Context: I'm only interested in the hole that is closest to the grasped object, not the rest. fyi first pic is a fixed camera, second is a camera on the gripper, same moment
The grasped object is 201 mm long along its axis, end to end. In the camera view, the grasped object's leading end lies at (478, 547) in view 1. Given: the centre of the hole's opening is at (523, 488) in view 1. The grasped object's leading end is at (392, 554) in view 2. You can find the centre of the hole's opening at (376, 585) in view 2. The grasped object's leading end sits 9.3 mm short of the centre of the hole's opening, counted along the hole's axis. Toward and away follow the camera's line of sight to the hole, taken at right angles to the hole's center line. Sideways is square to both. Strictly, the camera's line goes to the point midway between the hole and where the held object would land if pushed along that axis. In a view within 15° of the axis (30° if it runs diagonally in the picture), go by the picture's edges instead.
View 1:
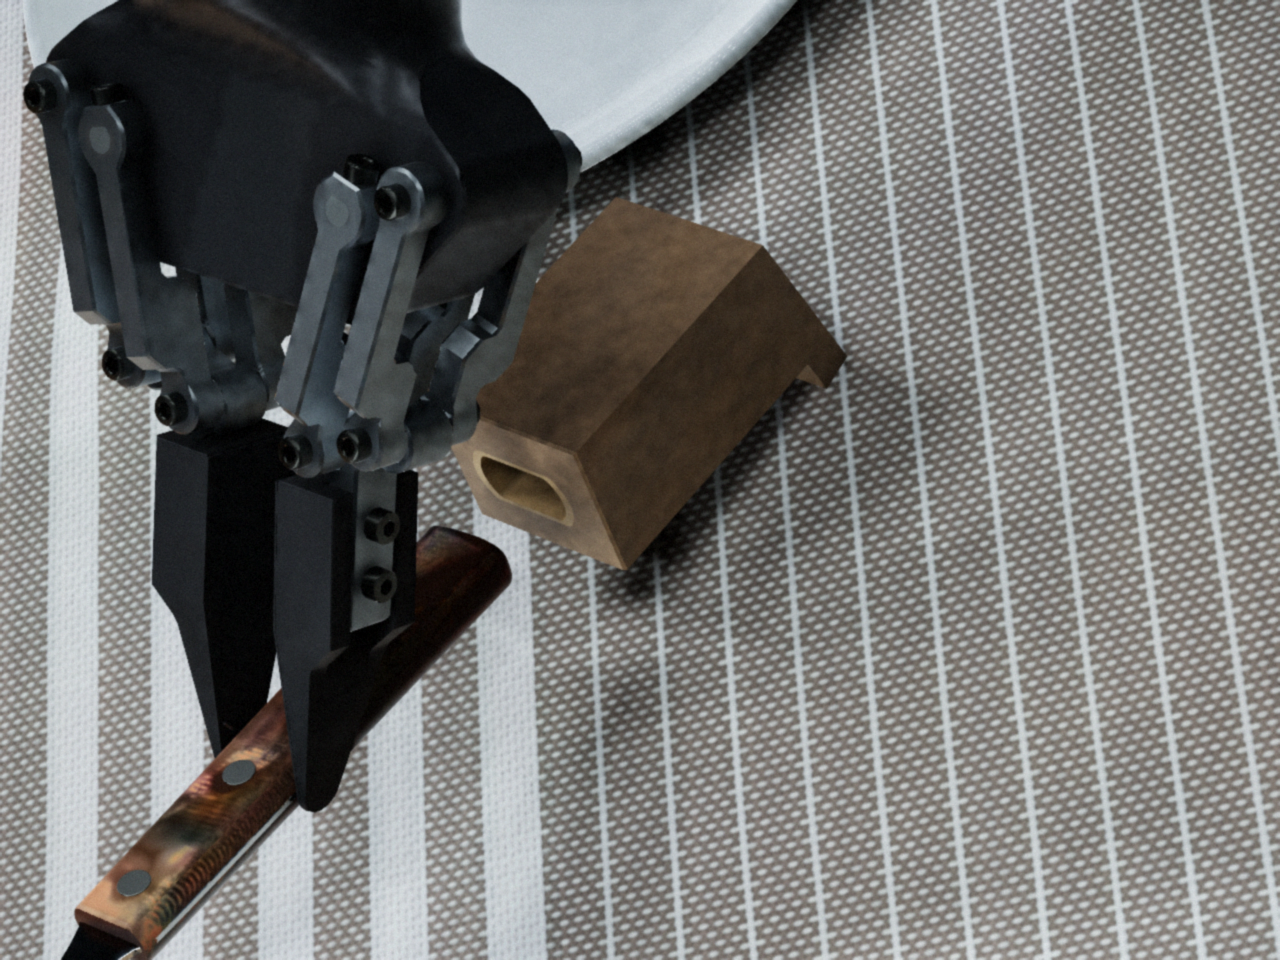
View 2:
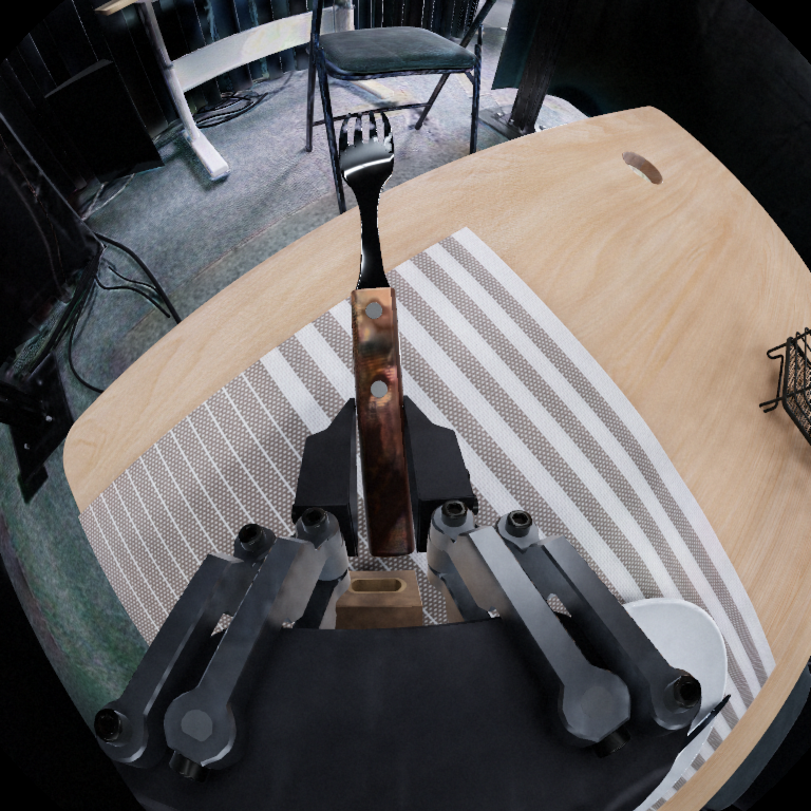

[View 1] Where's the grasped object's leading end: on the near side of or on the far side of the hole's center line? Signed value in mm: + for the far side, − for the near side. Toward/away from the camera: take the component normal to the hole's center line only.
10.5

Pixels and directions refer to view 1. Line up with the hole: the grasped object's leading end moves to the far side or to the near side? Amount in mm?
near side, 10.5 mm

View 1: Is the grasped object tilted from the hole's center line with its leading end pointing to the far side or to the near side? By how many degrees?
far side, 5.8 deg

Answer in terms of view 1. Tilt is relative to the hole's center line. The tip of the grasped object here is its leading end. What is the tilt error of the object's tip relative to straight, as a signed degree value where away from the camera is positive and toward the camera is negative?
+5.8°
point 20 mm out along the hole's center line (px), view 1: (450, 568)
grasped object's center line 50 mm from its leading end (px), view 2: (382, 427)
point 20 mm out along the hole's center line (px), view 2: (374, 536)
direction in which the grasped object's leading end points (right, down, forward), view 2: [0.06, 1.00, 0.07]
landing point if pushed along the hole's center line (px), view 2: (392, 575)
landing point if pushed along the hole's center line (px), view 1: (511, 510)

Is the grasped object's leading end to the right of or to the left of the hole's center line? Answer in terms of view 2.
right
